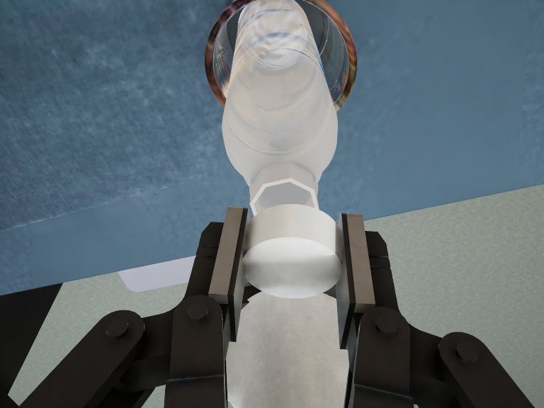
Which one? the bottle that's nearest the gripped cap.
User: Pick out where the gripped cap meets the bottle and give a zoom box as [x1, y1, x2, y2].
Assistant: [210, 110, 370, 270]
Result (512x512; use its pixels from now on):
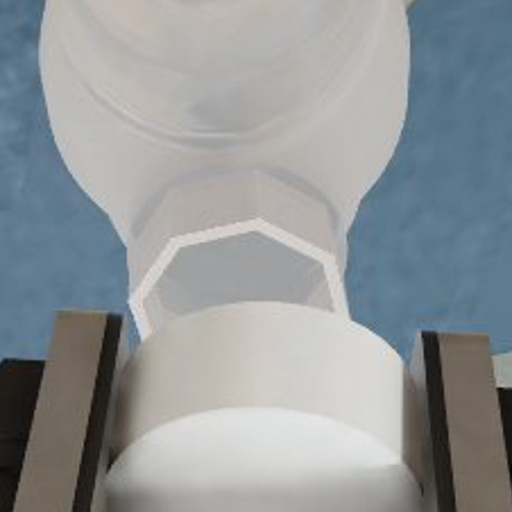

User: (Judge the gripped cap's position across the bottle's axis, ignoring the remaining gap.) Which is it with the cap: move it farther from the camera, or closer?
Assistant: Move it farther from the camera, 1.6 mm.

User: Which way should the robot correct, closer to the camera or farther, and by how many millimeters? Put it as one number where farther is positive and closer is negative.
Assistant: +1.6 mm

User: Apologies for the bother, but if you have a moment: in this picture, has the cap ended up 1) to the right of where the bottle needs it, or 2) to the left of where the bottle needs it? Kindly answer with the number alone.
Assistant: 1

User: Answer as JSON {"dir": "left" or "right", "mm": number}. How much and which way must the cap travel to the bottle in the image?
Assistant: {"dir": "left", "mm": 2.0}

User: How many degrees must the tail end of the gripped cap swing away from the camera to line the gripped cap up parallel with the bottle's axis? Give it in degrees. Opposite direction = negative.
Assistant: -10

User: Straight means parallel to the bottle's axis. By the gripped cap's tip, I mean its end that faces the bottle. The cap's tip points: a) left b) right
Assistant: b

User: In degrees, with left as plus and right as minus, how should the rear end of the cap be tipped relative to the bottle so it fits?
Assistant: -5°
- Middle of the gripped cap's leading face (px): (266,407)
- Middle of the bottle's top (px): (240,313)
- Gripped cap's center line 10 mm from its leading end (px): (263,486)
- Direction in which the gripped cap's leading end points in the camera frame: [0.07, -0.71, 0.70]
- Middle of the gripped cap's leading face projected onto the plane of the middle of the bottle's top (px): (257,300)
